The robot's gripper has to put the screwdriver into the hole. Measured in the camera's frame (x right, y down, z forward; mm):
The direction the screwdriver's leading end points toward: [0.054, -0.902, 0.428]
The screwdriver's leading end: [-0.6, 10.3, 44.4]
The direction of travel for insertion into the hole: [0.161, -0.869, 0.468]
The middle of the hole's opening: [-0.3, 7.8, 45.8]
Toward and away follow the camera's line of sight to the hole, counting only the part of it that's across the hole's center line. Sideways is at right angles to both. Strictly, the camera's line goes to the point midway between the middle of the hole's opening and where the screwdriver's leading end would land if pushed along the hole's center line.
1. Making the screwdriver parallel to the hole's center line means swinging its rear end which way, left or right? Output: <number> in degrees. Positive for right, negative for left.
-6
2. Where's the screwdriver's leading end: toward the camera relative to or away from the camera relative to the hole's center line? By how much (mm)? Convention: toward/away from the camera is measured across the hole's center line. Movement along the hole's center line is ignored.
0 mm
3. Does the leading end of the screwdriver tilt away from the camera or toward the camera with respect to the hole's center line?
Toward
